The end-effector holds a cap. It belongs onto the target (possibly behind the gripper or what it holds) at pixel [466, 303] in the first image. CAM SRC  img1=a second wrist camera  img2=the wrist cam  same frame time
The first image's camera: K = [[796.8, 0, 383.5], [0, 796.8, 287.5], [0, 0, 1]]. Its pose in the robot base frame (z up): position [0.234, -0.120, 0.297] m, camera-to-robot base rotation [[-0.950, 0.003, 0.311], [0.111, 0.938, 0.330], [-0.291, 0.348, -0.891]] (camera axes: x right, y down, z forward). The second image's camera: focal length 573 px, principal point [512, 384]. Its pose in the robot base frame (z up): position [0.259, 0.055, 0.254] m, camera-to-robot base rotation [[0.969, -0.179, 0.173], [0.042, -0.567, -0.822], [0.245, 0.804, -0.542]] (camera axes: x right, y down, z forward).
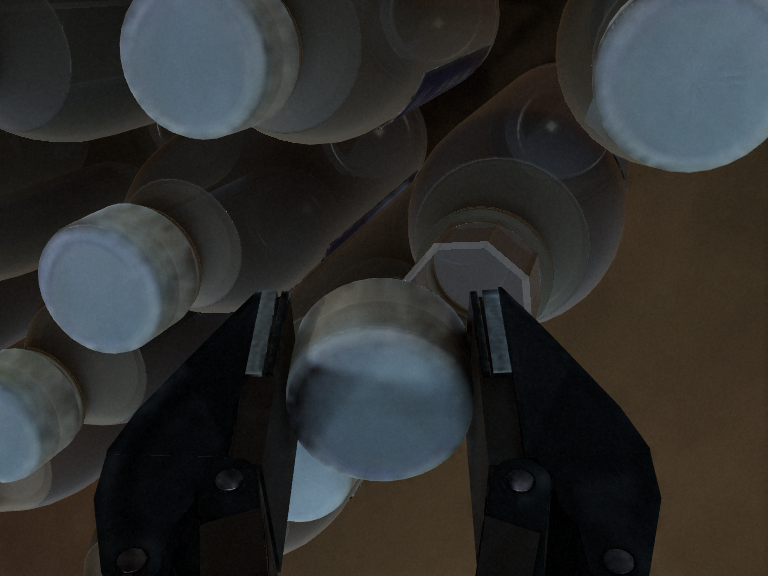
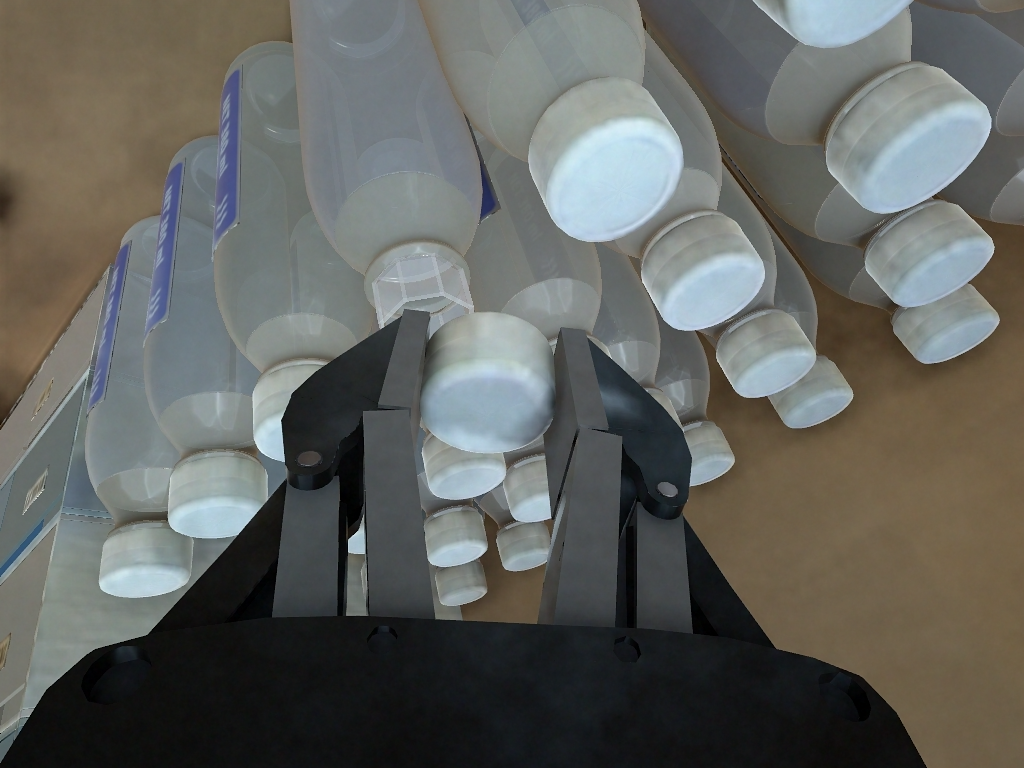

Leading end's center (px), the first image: [382, 353]
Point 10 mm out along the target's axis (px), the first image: [456, 322]
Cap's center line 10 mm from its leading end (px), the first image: [380, 385]
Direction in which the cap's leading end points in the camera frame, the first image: [0.03, -0.48, 0.88]
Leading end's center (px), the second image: [489, 360]
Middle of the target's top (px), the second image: [428, 327]
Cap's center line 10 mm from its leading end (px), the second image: [488, 390]
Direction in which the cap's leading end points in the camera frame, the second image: [0.00, -0.72, 0.69]
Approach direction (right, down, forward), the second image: [-0.25, -0.80, 0.54]
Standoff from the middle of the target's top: 16.8 mm
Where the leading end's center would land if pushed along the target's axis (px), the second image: [474, 311]
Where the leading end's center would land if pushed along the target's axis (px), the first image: [406, 318]
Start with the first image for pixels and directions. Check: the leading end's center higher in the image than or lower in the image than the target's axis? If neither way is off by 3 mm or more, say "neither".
Lower
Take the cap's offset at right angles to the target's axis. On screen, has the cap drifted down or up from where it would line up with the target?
Down
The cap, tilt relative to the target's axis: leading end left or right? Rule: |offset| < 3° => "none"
Left
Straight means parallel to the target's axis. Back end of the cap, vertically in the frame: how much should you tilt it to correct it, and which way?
7.4°, up
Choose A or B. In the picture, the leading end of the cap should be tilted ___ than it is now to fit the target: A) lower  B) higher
A
